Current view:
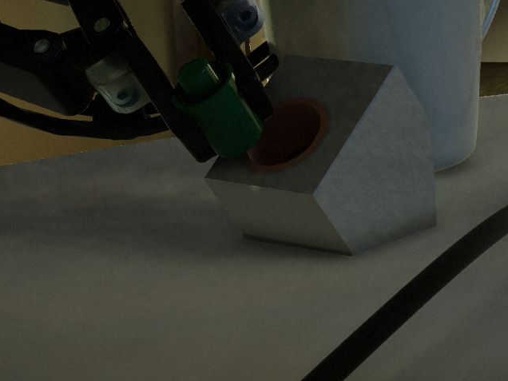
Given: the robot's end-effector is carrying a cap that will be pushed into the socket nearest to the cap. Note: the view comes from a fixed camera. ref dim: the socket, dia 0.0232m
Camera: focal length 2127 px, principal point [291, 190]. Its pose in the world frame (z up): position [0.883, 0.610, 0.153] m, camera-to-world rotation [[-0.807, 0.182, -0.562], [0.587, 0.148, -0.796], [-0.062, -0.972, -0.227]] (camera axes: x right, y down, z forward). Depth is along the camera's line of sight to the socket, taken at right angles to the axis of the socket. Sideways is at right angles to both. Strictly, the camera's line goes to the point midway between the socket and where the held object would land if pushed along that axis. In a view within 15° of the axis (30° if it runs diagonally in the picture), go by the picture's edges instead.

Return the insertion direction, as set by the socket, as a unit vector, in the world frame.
[-0.60, -0.15, -0.79]

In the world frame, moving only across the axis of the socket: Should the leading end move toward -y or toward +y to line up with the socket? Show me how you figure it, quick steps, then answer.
Move to the right ≈ 11.0 mm, along [-0.77, 0.40, 0.50]
Move away from the viewer ≈ -6.3 mm, along [-0.24, -0.90, 0.36]
y: 11.0 × 0.4 + -6.3 × -0.9 = 10.1 mm
So: +y

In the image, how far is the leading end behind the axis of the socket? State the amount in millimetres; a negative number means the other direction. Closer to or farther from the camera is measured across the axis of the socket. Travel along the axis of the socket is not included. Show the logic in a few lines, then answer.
Leading end at [239, 138], socket at [283, 134]
Gap along the axis ≈ 3.0 mm
Pushed straight in, it lands at [243, 145]
Its miss has a component of 13.7 px away from the viewer
Scale that way ≈ 2.16 px/mm
Offset = 13.7 / 2.16 = 6.3 mm
So: +6.3

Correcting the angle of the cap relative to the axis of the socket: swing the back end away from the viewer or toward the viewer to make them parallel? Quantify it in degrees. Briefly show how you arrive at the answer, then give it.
If it were straight, the cap would be seen about 53° from end-on
It's seen about 57° from end-on
Its back end leans 57 - 53 = 4° away from the viewer, so its leading end points toward the viewer
So: toward, 4°

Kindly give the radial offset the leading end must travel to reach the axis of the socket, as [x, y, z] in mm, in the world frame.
[-6.9, 10.1, 3.2]

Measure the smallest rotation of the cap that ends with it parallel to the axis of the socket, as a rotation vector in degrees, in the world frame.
[-3, 2, 2]

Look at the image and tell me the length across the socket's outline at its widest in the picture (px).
82 px

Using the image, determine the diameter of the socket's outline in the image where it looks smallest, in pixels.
50 px

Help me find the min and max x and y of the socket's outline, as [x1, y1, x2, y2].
[246, 103, 320, 165]

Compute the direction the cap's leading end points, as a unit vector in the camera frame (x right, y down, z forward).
[0.46, 0.68, 0.57]

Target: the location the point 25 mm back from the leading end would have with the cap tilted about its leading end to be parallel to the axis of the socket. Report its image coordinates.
[197, 79]
